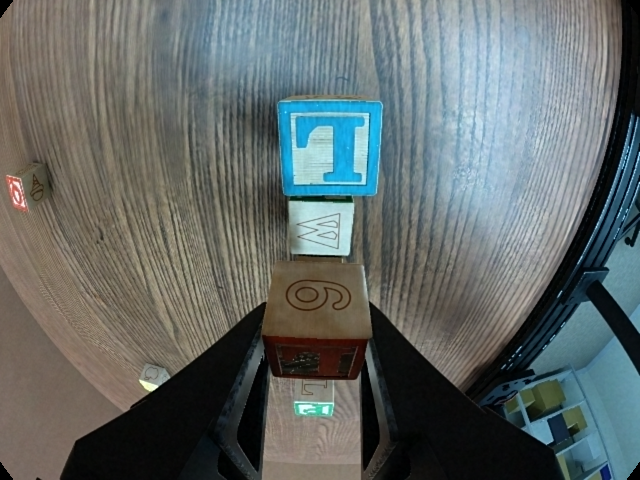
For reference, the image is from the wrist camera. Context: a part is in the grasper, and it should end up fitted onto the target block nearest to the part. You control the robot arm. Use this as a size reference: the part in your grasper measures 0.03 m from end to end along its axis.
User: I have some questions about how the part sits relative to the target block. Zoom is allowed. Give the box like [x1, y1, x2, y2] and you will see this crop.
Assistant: [160, 140, 420, 400]
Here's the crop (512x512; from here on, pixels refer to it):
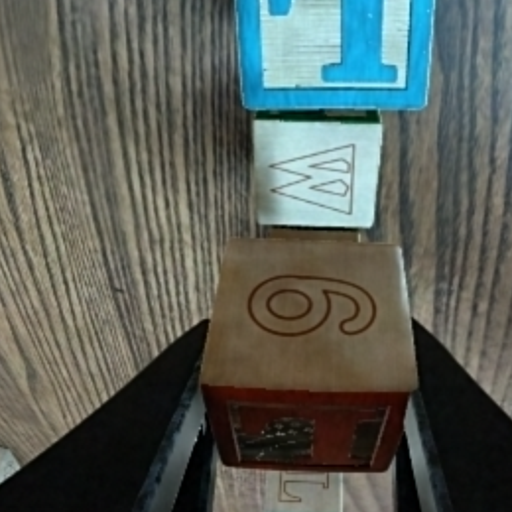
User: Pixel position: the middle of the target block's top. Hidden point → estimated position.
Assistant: [315, 177]
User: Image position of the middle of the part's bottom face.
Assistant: [311, 294]
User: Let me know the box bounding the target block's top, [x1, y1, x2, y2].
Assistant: [251, 119, 383, 230]
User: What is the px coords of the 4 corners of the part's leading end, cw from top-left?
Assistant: [226, 233], [401, 239], [380, 343], [238, 337]
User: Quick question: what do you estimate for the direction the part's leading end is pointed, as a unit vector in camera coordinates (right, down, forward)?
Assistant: [0.02, -0.62, 0.78]
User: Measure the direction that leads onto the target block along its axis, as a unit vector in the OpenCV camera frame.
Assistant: [0.02, -0.55, 0.83]
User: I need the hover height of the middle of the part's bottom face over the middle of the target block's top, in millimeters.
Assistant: 35.9 mm
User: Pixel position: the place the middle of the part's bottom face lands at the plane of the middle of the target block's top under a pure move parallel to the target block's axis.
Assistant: [315, 191]
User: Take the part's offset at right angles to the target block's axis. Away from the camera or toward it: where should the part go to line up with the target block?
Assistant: Toward it
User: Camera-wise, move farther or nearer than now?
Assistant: Nearer
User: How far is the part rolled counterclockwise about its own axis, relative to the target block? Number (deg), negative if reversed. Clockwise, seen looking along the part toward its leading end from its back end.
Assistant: -0.6
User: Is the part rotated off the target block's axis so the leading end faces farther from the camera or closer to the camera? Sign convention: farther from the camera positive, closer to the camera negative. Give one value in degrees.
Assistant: -4.9
